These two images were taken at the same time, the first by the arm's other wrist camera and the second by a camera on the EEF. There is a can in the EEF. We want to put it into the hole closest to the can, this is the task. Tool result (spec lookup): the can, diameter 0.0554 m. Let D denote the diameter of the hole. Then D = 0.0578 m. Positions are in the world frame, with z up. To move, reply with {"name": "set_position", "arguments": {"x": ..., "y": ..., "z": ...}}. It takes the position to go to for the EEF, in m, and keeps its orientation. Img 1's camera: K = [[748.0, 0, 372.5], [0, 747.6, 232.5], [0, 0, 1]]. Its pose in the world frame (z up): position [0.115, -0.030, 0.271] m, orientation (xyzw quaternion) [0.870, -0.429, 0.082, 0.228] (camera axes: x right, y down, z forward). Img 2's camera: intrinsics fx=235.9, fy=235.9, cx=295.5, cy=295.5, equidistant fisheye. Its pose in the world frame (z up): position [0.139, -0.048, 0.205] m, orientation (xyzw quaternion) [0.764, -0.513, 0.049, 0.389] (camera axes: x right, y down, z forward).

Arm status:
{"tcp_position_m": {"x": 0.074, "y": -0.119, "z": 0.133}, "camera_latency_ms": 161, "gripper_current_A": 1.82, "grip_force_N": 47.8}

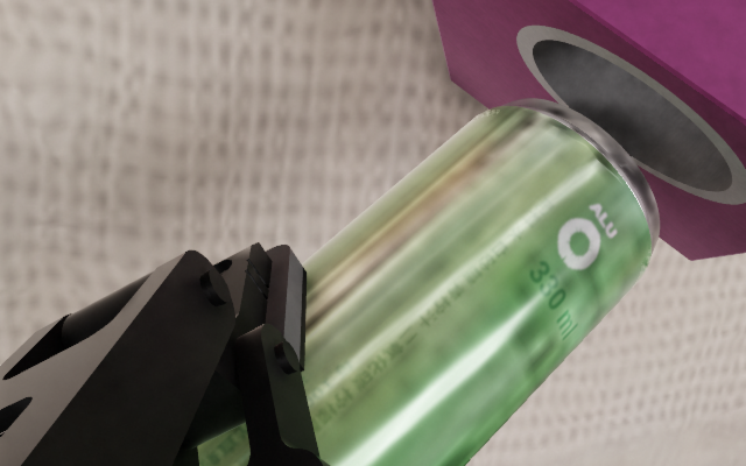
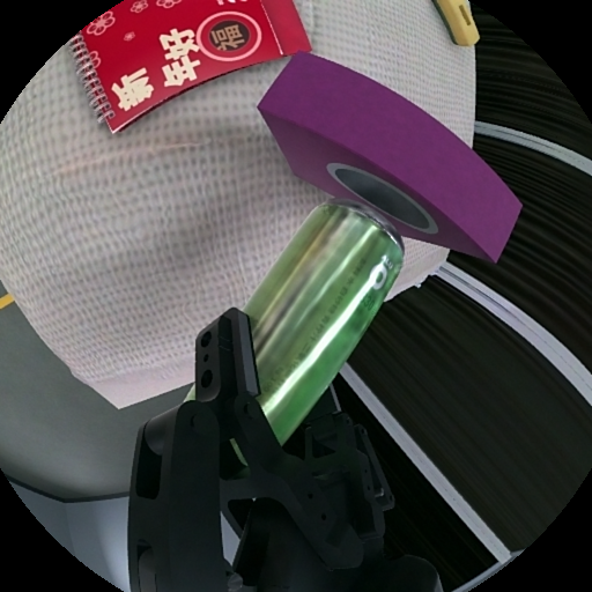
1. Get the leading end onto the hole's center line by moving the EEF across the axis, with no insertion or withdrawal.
{"name": "set_position", "arguments": {"x": 0.074, "y": -0.119, "z": 0.133}}
